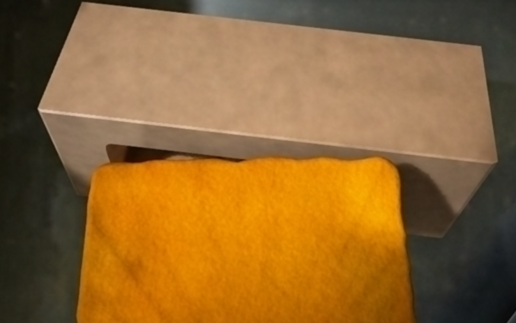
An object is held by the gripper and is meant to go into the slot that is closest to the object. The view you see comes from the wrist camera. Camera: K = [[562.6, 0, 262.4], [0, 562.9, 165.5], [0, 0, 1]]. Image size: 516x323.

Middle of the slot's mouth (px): (235,179)
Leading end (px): (246,169)
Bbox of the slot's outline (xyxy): [103, 142, 367, 211]
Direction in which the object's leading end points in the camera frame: [-0.03, -0.93, 0.36]
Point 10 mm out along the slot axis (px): (230,209)
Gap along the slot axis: 11 mm
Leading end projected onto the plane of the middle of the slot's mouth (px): (251,134)
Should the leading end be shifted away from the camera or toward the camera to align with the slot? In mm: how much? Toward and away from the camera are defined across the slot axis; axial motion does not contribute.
Away, 23 mm
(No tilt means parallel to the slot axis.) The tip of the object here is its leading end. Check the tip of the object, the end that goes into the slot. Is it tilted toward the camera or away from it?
Toward the camera
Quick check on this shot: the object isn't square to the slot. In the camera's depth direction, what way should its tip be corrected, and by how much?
Away from the camera, 11°
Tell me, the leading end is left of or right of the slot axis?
Right
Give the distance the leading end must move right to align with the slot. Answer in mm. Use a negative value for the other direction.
-3
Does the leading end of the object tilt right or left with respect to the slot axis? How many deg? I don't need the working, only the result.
Left, 9°
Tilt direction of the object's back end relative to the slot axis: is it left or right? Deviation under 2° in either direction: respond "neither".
Right
